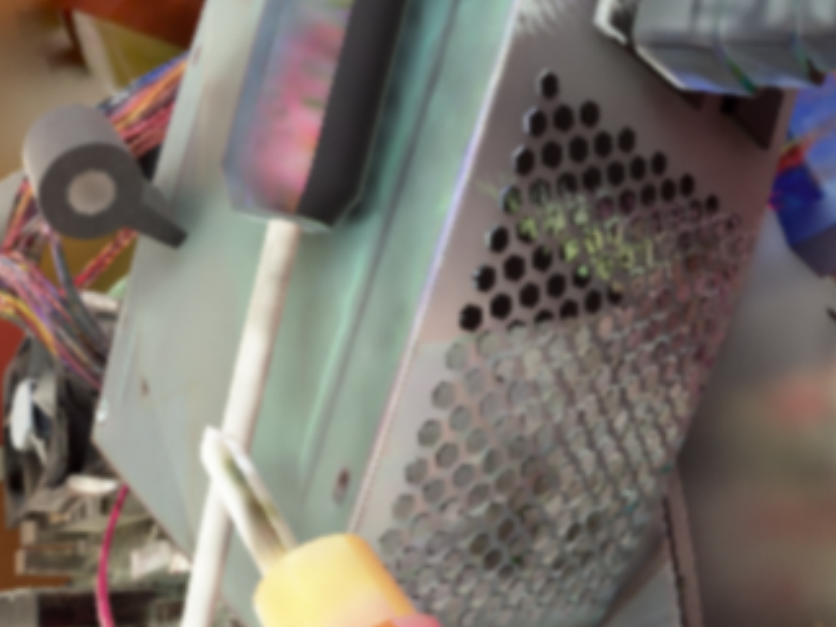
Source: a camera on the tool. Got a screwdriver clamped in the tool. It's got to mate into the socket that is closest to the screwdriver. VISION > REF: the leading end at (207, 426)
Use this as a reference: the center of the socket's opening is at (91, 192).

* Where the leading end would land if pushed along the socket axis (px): (104, 216)
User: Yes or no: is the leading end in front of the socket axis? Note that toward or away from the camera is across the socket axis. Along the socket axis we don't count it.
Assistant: No
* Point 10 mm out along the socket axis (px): (100, 212)
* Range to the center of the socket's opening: 16.5 cm
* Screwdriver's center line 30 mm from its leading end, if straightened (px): (288, 589)
